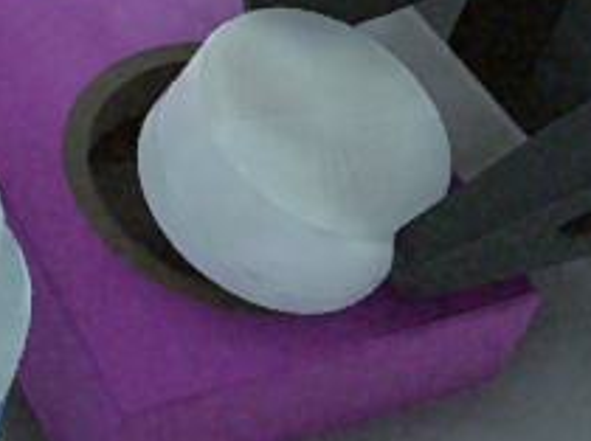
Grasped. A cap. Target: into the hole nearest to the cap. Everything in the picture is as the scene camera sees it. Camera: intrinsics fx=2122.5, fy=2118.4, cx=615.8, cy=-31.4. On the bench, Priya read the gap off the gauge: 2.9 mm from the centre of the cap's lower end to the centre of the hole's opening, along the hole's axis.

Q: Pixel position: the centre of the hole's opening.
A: [244, 170]
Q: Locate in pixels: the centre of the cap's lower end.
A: [270, 190]
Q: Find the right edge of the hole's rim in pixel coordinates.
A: [389, 227]
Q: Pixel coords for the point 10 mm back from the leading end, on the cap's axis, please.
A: [320, 130]
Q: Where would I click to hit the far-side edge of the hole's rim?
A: [285, 74]
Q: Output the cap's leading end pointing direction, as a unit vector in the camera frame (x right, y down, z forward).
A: [-0.55, 0.62, 0.56]
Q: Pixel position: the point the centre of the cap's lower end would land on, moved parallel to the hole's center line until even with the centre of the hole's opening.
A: [262, 210]
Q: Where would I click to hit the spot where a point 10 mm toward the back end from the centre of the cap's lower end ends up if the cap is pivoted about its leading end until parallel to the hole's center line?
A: [300, 120]
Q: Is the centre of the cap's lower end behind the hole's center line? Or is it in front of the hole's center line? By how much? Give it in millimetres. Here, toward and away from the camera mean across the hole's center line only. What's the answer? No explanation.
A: in front, 4.0 mm
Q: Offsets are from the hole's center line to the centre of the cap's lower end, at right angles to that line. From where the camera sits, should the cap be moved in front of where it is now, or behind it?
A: behind
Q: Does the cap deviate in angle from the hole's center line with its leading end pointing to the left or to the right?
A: left
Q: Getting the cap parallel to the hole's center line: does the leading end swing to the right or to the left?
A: right
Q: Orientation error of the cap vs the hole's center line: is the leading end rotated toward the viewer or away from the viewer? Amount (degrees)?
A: 0°
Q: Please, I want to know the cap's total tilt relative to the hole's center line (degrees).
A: 12°
